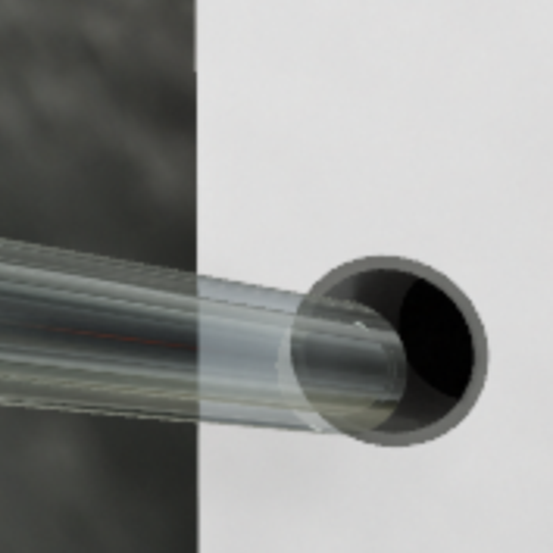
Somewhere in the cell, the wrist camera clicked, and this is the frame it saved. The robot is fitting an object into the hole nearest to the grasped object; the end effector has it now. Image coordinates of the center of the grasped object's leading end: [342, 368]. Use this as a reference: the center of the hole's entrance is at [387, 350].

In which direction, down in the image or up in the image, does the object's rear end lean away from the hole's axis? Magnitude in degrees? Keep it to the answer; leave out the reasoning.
Up, 6°
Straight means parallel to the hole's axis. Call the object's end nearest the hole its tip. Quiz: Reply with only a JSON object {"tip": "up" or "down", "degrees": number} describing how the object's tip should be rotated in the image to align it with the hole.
{"tip": "up", "degrees": 6}
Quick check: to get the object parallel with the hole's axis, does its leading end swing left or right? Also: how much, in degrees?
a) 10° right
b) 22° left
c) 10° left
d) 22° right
c
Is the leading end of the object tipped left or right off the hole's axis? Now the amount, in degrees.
Right, 10°
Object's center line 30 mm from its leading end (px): [93, 334]
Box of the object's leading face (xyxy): [277, 300, 408, 435]
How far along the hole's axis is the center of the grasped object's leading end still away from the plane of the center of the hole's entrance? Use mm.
Hard to tell when looking along the axis: about 0 to 16 mm. A side view would help.
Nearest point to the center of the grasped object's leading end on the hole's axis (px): [342, 362]
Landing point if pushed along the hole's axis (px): [387, 356]
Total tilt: 12°
